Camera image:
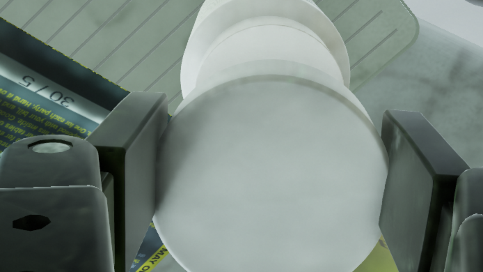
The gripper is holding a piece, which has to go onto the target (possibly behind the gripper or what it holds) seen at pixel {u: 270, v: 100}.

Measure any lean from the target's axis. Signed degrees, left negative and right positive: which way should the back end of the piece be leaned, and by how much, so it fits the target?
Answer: +3°

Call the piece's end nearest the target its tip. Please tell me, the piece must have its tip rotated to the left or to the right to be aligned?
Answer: To the left.

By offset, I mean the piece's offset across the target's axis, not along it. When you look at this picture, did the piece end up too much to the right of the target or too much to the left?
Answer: left

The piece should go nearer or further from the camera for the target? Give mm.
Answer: Nearer, 3.7 mm.

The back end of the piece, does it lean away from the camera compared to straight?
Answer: No

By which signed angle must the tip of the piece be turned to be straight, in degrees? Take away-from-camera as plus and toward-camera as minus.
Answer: -2°

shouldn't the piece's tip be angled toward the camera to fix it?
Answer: yes
